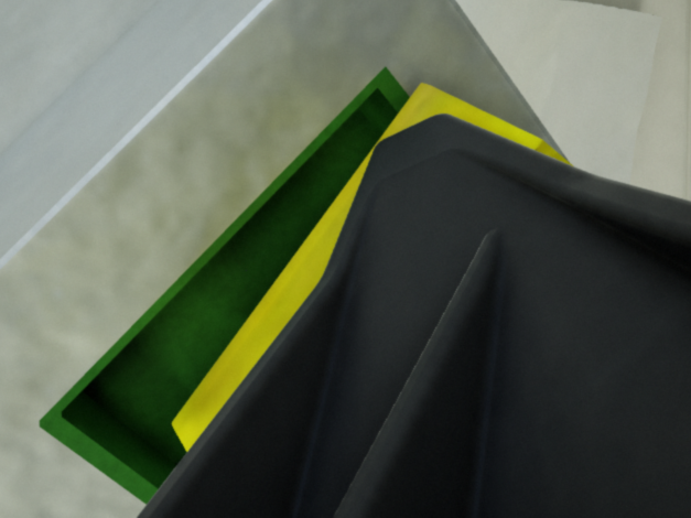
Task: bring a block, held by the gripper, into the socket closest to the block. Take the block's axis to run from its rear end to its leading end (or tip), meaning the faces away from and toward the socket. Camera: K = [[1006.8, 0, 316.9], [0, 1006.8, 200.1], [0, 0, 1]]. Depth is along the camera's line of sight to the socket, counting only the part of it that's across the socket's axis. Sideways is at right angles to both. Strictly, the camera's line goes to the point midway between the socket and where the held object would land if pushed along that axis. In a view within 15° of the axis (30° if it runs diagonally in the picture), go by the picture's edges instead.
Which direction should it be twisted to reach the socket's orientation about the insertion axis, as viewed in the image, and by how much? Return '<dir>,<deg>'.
clockwise,9

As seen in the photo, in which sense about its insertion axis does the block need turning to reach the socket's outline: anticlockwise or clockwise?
clockwise

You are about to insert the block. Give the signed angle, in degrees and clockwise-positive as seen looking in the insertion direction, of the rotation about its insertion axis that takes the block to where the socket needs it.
+9°

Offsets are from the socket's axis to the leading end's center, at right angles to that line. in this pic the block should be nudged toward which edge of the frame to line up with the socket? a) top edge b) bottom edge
b

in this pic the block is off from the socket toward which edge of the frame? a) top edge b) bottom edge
a

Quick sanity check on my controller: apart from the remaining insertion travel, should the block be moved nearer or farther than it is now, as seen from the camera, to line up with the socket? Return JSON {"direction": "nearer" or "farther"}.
{"direction": "nearer"}
